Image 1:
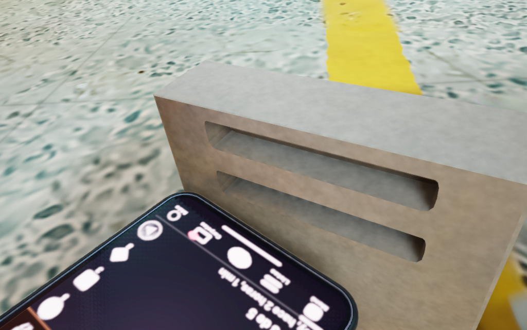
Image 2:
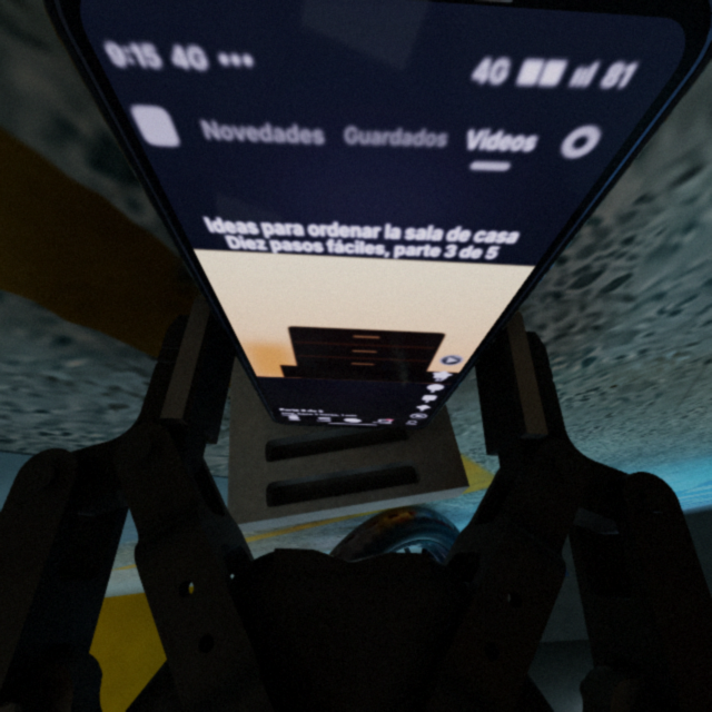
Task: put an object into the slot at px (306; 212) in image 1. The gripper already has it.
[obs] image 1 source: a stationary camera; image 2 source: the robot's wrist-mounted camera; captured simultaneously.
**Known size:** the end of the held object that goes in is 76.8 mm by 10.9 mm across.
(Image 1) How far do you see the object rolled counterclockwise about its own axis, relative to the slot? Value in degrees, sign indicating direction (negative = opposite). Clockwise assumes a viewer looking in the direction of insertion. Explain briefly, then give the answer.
Across its leading end, its midline runs from (195, 197) to (353, 301)
Matched to the slot, that would run from (196, 208) to (356, 290)
So it's rolled about 10° clockwise
Answer: -10
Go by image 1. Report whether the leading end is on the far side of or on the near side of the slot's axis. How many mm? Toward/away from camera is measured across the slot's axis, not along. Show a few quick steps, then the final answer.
Image 1: leading end at (265, 243), slot at (306, 212)
Image 2: leading end at (349, 418), slot at (337, 439)
Let g be the gap along the axis, d the offset away from image 1's camera, and s the offset to the right in image 1
s ≈ -5.0 mm
In image 1 it looks 16.7 mm out along the axis: 0.79 g + 0.61 d + 0.01 s = 16.7
In image 2 it looks 9.2 mm across the axis (right is positive): 0.6 d - 0.8 s = 9.2
Solving: g = 14.5 mm, d = 8.7 mm
Answer: 8.7 mm to the far side
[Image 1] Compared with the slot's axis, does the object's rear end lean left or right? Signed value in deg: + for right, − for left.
-6
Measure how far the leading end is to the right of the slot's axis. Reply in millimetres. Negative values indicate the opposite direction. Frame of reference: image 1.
-5.0
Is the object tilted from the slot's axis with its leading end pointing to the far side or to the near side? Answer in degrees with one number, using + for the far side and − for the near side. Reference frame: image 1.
1
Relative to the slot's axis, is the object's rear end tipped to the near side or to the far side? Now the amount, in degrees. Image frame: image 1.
1 degree to the near side
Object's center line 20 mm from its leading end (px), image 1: (226, 284)
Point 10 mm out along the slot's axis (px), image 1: (293, 232)
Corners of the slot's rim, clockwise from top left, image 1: (215, 169), (427, 240), (421, 265), (220, 192)
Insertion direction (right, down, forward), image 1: [0.53, -0.57, 0.63]
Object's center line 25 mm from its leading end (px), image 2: (351, 401)
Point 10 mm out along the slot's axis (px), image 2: (335, 433)
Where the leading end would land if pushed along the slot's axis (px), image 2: (351, 427)
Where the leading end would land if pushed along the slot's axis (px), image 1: (286, 215)
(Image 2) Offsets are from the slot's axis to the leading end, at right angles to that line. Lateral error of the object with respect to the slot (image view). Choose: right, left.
Right
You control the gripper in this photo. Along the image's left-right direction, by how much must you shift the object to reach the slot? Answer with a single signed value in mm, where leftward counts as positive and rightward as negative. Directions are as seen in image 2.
+8.9 mm
